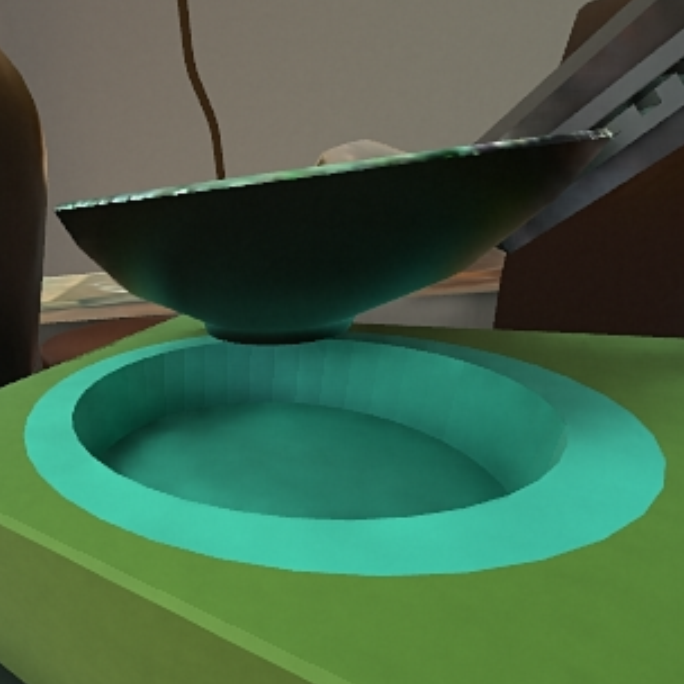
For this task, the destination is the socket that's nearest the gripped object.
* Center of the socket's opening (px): (280, 392)
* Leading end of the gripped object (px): (275, 324)
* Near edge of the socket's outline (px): (275, 516)
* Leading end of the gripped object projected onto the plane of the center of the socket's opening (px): (273, 352)
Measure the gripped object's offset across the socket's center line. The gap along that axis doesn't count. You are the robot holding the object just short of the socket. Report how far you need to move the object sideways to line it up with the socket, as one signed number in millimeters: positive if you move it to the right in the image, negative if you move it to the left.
+2 mm
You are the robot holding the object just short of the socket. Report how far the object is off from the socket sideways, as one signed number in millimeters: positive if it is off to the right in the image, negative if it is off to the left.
-2 mm
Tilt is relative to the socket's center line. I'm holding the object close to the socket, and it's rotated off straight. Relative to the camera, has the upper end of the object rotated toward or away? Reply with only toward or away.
toward
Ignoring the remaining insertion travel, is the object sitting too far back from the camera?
Yes.
